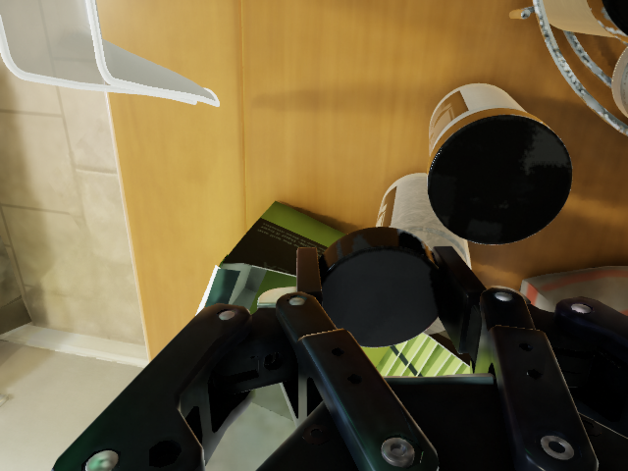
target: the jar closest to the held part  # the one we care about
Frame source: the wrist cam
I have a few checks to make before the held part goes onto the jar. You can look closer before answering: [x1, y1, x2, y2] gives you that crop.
[230, 110, 510, 390]
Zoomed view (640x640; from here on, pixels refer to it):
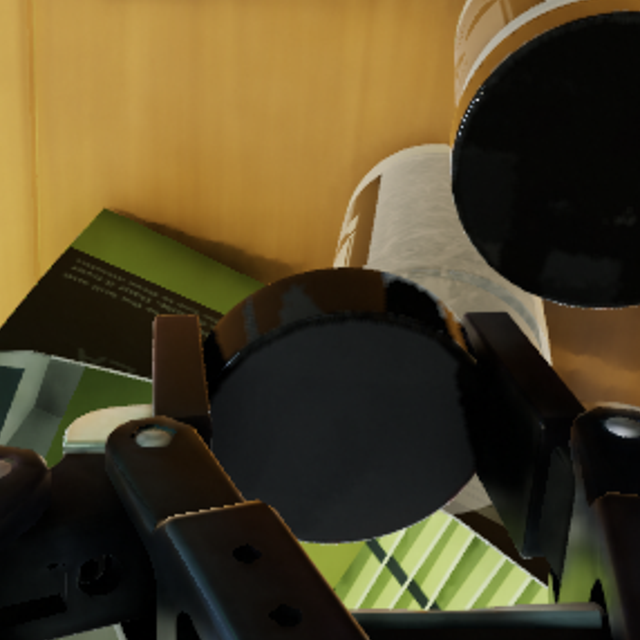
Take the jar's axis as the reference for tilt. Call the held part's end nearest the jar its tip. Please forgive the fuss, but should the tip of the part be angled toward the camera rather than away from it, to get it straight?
No
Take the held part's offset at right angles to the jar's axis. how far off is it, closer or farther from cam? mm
closer, 9.7 mm
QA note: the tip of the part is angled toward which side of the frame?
Left
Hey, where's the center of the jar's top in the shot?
x=429, y=376
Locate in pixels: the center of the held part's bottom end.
x=332, y=386
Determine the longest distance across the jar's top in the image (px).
236 px
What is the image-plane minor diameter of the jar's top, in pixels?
199 px
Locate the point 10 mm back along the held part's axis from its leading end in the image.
x=341, y=428
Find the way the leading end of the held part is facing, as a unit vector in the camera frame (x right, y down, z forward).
[-0.02, -0.54, 0.84]
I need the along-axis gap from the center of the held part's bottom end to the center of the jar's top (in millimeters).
24.0 mm
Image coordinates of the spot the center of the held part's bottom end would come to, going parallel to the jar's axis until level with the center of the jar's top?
x=345, y=318
